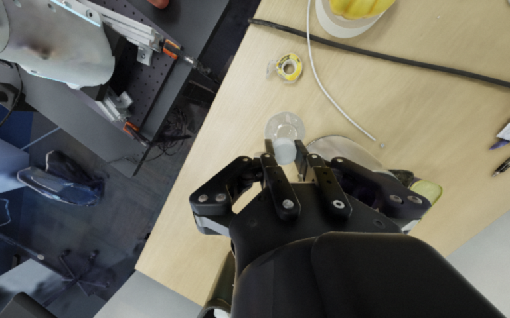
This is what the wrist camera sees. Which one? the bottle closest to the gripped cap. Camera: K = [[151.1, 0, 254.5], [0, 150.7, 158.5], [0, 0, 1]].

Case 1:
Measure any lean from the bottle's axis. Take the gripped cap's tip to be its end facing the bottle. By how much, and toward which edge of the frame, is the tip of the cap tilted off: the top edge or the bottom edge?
18° toward the top edge
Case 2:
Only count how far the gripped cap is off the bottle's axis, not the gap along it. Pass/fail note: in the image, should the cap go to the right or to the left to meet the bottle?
To the right
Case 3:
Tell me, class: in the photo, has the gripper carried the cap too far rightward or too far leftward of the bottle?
It has carried it too far leftward.
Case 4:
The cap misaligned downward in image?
Yes
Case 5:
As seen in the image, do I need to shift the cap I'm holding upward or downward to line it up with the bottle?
upward
